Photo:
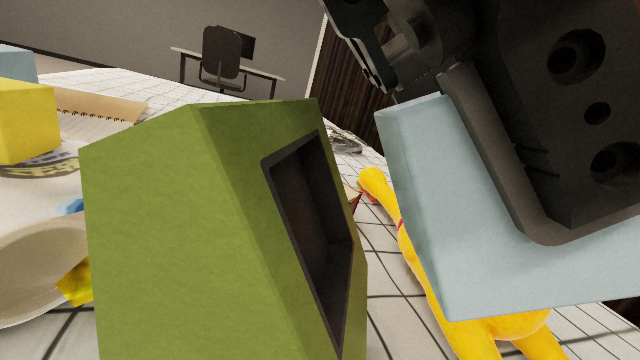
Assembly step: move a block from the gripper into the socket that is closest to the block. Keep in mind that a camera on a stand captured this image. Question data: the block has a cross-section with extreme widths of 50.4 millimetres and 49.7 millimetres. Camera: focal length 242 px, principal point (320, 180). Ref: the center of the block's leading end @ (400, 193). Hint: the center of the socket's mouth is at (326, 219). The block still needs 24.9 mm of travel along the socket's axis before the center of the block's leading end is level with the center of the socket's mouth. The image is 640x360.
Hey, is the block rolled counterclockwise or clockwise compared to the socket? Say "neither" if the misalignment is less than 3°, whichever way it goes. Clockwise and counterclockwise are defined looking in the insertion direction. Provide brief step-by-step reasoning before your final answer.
Across its leading end, its midline runs from (379, 111) to (419, 263)
Matched to the socket, that would run from (379, 111) to (418, 261)
So it's rolled about 2° clockwise
=> neither
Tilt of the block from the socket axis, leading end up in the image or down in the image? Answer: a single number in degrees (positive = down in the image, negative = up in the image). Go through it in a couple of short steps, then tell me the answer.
Leading end at (400, 193)
20 mm back along its center line: (471, 174)
If it were straight, that would be at (474, 177)
The difference has a component of 3.3 px up in the image
At about 3.57 px/mm, that's 3.3 / 3.57 = 0.9 mm
Its tail end leans asin(0.9 / 20) = 3° that way, so its leading end points down in the image
=> 3
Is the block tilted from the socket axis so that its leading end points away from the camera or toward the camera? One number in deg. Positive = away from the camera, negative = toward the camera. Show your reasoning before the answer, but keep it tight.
If it were straight, the block would be seen about 91° from end-on
It's seen about 95° from end-on
Its tail end leans 95 - 91 = 4° away from the camera, so its leading end points toward the camera
=> -4
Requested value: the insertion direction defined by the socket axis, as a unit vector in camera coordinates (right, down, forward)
[-0.93, 0.23, 0.28]
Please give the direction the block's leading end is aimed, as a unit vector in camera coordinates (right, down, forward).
[-0.94, 0.27, 0.20]
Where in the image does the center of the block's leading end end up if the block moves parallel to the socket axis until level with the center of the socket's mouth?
(323, 209)
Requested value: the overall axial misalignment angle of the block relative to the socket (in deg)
5°
